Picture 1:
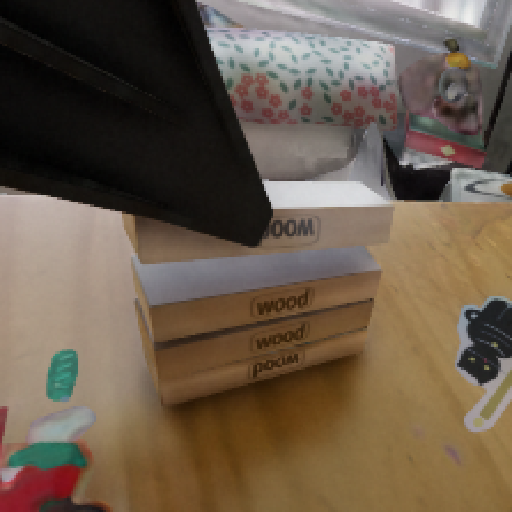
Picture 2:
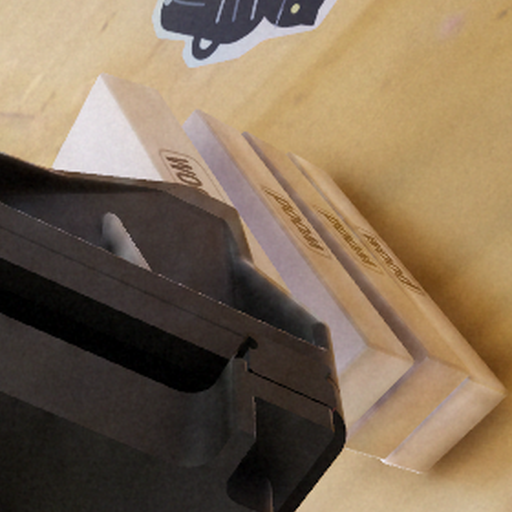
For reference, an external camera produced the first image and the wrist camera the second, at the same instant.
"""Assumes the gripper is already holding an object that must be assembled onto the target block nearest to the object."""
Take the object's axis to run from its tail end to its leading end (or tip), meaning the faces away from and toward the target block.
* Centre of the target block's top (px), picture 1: (270, 263)
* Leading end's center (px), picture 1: (271, 237)
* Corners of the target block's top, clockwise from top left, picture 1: (127, 254), (354, 231), (385, 270), (147, 309)
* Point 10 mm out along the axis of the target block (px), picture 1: (272, 238)
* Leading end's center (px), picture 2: (195, 242)
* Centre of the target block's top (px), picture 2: (231, 255)
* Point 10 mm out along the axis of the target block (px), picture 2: (197, 240)
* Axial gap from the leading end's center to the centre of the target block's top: 10 mm
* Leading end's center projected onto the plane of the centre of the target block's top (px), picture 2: (231, 258)
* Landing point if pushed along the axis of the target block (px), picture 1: (269, 262)

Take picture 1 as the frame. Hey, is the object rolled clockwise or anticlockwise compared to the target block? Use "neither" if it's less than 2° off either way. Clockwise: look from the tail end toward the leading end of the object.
neither

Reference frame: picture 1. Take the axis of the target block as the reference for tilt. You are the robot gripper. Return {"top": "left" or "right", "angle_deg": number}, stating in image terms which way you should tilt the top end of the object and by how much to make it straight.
{"top": "right", "angle_deg": 2}

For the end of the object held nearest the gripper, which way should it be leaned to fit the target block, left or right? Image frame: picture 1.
right

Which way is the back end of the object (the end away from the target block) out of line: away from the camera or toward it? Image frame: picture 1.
Away from the camera

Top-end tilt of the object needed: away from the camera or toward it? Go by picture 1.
The top end needs tilting 11° toward the camera.
